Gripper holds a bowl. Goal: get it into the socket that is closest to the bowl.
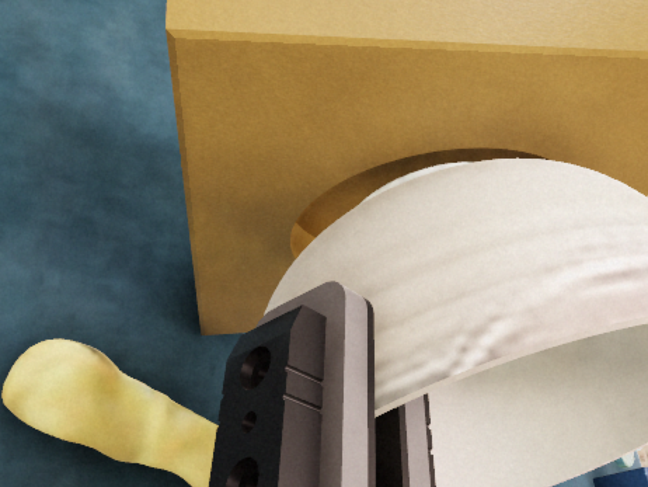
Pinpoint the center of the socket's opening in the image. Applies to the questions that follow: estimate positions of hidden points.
(436, 231)
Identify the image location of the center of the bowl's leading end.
(430, 225)
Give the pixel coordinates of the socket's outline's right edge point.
(579, 204)
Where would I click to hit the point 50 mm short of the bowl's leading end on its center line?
(498, 406)
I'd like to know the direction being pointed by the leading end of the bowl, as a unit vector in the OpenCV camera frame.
[-0.28, -0.78, 0.57]
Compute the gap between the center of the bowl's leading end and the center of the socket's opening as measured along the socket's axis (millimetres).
6.6 mm
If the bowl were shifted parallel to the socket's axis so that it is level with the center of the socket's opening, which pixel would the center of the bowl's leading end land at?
(426, 204)
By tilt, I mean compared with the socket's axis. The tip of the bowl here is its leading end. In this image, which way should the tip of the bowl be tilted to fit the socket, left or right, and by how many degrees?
Right, 8.3 degrees
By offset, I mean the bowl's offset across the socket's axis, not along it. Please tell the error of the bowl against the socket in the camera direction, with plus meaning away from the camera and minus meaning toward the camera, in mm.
-17.5 mm
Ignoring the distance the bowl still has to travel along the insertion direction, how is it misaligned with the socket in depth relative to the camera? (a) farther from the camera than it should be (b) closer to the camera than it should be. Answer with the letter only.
b
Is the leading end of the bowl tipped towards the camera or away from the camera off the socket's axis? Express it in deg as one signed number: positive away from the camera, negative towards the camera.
+5.0
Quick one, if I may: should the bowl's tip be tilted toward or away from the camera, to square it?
Toward
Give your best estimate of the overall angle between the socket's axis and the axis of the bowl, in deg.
9.7°
